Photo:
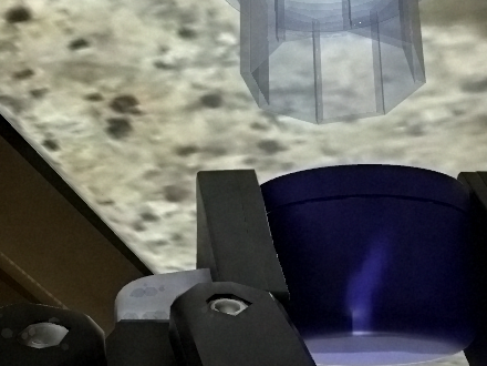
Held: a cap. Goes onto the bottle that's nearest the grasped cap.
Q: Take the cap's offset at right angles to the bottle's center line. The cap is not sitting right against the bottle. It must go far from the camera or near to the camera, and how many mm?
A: Near to the camera, by 14 mm.

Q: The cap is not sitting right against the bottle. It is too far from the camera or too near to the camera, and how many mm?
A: Too far from the camera, by 14 mm.

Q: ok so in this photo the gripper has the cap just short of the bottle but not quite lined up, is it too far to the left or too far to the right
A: too far to the right

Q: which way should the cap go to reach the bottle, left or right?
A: left

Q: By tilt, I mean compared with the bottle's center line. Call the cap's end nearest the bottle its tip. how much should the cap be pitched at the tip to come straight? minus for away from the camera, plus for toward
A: -10°

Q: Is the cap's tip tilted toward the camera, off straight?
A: Yes.

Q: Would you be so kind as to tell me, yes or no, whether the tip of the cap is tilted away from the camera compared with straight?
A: No
